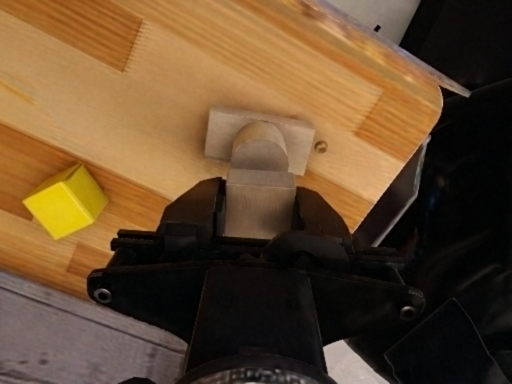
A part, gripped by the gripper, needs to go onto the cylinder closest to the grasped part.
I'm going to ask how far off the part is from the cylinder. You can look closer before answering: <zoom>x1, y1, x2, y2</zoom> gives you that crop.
<zoom>190, 130, 330, 270</zoom>
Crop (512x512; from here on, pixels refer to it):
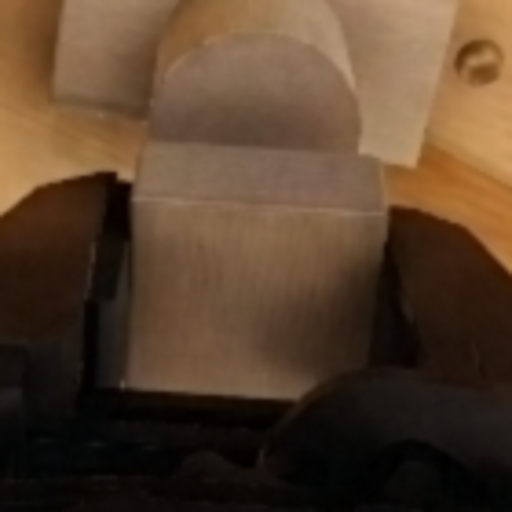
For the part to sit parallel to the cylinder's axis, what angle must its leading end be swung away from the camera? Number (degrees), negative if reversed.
5
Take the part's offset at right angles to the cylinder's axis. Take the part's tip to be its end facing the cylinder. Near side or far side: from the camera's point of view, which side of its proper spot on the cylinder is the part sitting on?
Far side
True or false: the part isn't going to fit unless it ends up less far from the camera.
True
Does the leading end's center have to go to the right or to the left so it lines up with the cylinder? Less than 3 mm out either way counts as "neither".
neither
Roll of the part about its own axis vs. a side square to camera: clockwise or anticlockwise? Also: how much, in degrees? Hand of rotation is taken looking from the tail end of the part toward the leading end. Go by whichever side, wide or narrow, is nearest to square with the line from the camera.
Clockwise, 3 deg
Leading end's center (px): (252, 250)
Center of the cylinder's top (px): (255, 132)
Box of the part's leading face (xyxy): [132, 136, 382, 354]
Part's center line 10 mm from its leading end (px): (251, 294)
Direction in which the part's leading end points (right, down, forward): [0.02, -0.52, 0.85]
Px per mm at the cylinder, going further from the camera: 6.8
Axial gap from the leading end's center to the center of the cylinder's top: 18 mm
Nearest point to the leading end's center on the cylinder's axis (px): (257, 187)
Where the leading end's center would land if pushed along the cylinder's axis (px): (250, 191)
